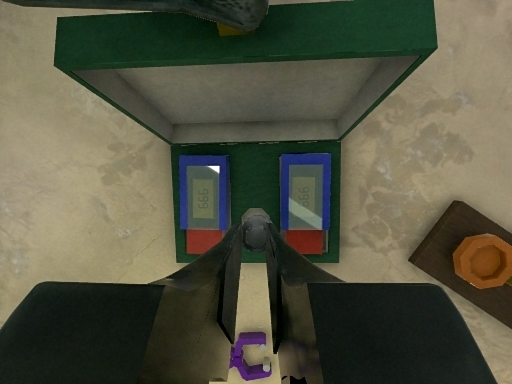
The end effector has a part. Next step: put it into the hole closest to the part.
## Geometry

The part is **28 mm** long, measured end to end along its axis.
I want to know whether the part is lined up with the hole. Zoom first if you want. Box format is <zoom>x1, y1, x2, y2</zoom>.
<zoom>190, 170, 290, 270</zoom>
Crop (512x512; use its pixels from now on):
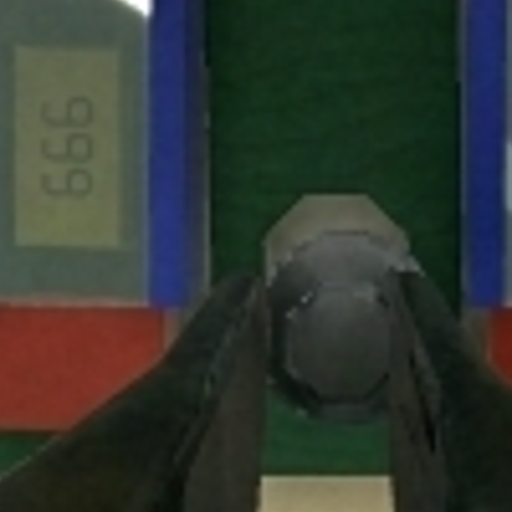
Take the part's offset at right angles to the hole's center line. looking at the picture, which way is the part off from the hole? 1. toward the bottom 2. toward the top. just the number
2
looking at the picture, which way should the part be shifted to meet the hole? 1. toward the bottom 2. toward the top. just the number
1
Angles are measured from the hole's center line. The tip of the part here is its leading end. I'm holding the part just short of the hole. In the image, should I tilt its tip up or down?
Up
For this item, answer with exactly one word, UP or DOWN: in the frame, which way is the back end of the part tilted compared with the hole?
UP
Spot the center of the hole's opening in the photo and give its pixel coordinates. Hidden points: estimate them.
(335, 266)
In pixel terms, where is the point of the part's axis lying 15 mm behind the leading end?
(345, 332)
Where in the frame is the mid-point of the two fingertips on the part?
(341, 257)
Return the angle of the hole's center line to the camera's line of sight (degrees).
13
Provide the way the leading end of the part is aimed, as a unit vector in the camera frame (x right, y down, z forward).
[0.03, 0.07, 1.00]
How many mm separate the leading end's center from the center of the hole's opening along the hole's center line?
Unclear when looking along the axis: roughly 51 to 75 mm. A side view would help.
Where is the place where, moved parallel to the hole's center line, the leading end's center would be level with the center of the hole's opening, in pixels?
(360, 234)
